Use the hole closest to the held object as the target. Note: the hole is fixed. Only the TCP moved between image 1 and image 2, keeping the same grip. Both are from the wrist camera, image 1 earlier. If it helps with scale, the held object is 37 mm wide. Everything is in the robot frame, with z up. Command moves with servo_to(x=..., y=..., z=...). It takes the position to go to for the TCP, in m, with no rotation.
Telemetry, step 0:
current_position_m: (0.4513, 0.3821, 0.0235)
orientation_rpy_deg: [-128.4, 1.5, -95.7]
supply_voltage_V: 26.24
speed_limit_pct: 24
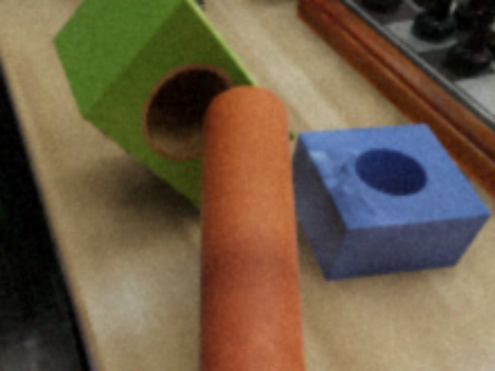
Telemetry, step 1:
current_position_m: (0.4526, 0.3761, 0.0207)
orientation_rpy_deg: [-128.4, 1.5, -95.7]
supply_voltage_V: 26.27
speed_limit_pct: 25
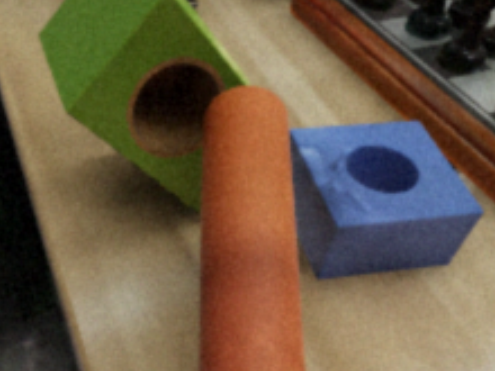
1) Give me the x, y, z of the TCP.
(0.4526, 0.3761, 0.0207)

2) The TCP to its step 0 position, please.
servo_to(x=0.4513, y=0.3821, z=0.0235)
